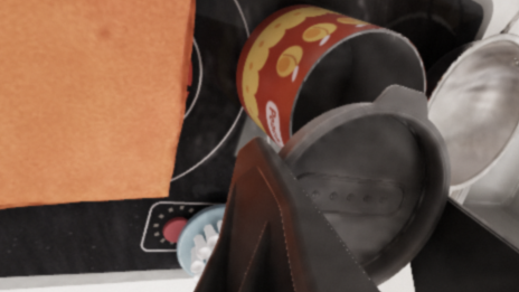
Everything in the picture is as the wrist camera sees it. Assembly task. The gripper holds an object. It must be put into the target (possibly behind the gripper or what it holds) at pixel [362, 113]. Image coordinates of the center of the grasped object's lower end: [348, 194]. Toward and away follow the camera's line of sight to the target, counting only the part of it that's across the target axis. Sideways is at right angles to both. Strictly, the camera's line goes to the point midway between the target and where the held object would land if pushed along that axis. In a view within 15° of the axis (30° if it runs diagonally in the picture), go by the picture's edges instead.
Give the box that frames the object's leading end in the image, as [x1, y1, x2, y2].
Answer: [257, 101, 426, 275]
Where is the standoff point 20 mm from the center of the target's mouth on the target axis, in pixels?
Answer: [396, 133]
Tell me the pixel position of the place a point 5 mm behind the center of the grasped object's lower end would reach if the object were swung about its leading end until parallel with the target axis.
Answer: [357, 203]
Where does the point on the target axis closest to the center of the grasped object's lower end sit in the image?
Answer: [418, 147]
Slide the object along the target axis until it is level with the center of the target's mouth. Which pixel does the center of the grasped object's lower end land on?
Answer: [301, 152]
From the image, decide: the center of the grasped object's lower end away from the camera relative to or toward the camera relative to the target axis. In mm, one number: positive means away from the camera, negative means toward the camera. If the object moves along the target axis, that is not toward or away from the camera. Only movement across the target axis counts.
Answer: -13
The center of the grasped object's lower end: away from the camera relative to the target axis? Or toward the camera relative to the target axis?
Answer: toward
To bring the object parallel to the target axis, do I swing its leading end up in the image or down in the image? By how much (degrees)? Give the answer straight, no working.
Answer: 0.7° up
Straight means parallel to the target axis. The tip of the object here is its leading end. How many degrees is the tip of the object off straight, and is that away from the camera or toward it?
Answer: 6.9°, away from the camera
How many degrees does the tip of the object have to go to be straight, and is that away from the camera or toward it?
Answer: 6.9°, toward the camera
